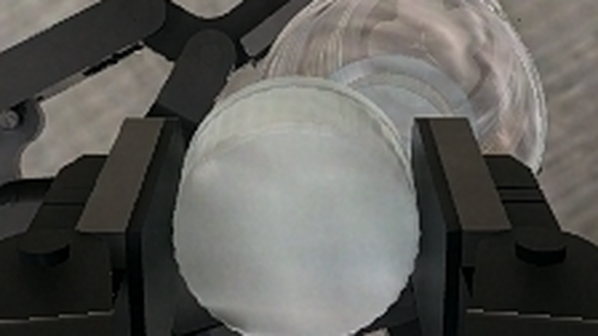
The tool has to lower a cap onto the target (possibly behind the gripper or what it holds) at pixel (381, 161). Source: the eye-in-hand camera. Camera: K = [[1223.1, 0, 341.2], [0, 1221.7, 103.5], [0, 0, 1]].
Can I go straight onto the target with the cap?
Not yet. Tilt the cap's rear end 6° left and 12° up in the image, pivoting on its leading end. Shift the cap 9.0 mm right and 2.6 mm down in the image. Then push it straight on.
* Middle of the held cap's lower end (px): [297, 186]
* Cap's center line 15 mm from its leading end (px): [294, 236]
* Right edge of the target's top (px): [461, 163]
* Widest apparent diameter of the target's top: 158 px
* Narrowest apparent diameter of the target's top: 153 px
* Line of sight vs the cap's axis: 23°
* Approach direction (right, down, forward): [0.10, -0.13, 0.99]
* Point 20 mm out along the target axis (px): [372, 186]

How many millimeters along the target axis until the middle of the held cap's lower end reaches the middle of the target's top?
Hard to tell when looking along the axis: probably 20 to 41 mm. A look from the side would help.
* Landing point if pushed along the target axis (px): [325, 144]
